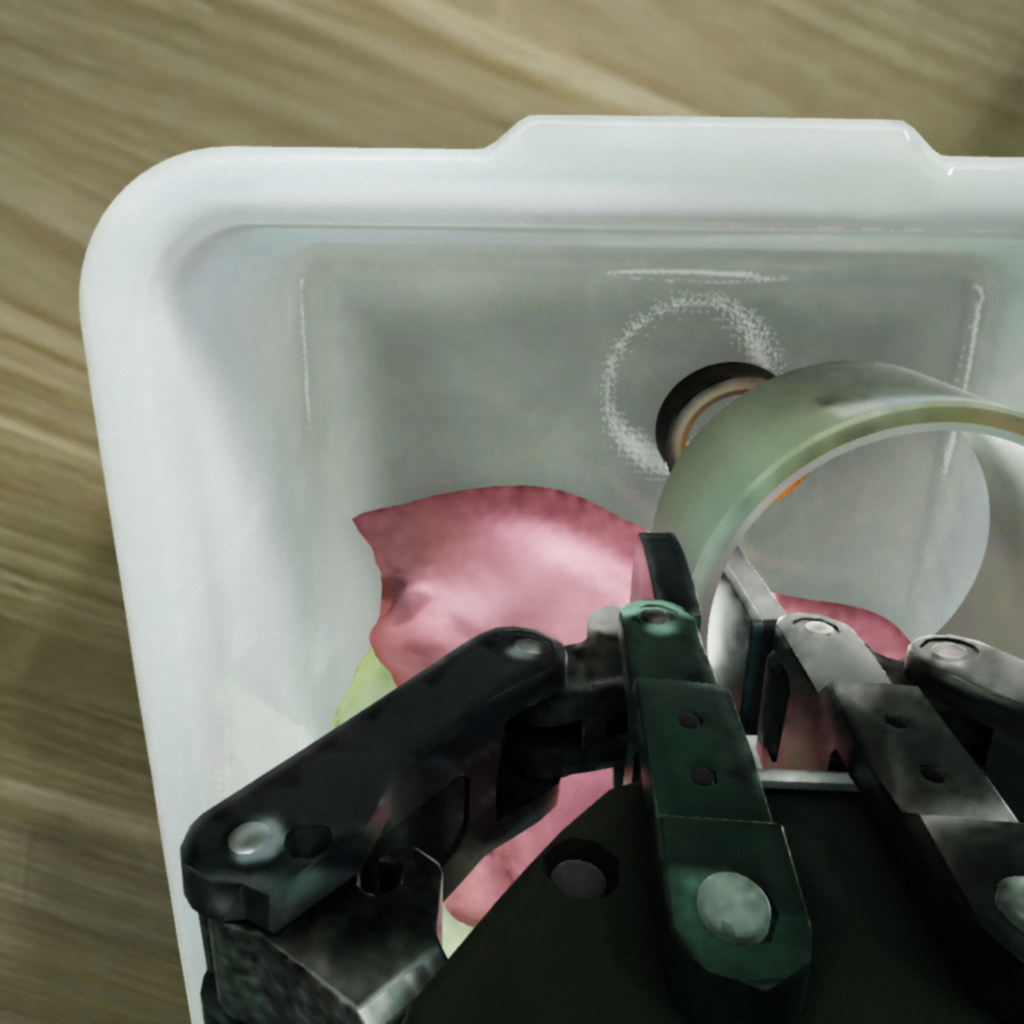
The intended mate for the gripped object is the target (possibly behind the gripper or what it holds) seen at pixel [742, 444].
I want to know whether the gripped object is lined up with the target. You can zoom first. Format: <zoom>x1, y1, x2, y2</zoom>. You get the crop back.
<zoom>424, 220, 1024, 820</zoom>
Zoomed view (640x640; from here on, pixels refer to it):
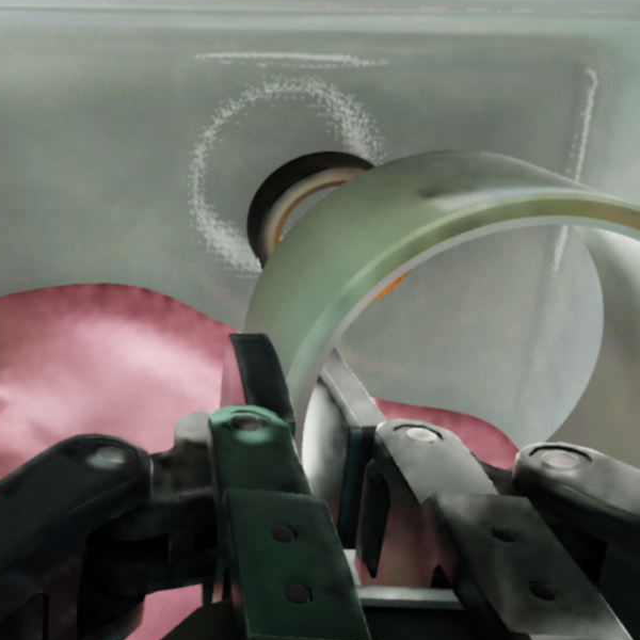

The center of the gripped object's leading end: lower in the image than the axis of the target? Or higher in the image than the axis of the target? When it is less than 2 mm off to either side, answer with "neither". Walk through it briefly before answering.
Leading end at (430, 344), target at (339, 239)
Gap along the axis ≈ 65.5 mm
Pushed straight on, it lands at (356, 260)
Its miss has a component of 21.3 px down in the image
Scale that way ≈ 3.31 px/mm
Offset = 21.3 / 3.31 = 6.4 mm
So: lower

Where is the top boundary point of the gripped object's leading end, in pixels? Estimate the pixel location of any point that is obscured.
(457, 149)

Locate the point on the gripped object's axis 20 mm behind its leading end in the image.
(463, 380)

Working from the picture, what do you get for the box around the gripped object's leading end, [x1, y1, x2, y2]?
[242, 150, 626, 511]

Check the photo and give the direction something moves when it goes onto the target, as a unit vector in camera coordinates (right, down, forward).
[0.03, -0.34, 0.94]

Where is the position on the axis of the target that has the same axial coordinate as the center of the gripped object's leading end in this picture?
(409, 317)

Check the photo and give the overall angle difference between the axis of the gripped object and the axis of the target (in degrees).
1
